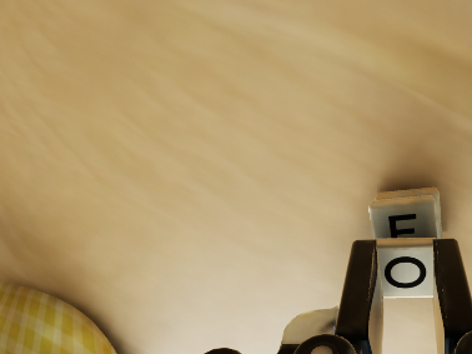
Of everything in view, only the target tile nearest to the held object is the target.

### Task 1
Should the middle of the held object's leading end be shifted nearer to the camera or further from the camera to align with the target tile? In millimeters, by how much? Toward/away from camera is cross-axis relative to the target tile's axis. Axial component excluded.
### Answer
Nearer, 8.5 mm

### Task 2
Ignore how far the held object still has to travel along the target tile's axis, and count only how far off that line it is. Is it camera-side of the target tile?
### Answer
No.

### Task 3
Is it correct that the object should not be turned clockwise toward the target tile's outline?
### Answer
Yes

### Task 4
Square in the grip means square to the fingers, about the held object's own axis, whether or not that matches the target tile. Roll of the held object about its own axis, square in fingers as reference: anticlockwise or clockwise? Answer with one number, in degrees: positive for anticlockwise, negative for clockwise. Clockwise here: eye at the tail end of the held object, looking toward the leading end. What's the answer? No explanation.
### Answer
-1

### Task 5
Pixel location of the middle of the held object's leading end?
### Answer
(405, 265)

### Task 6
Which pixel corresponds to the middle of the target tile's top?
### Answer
(404, 232)

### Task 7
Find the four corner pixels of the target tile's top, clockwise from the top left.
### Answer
(367, 205), (435, 199), (439, 256), (376, 262)

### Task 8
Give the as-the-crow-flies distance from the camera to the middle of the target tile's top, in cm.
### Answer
10.8 cm

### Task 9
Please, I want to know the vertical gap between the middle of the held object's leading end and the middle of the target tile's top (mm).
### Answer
4.3 mm

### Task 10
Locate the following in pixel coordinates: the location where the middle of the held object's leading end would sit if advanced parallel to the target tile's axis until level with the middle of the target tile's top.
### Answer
(405, 256)
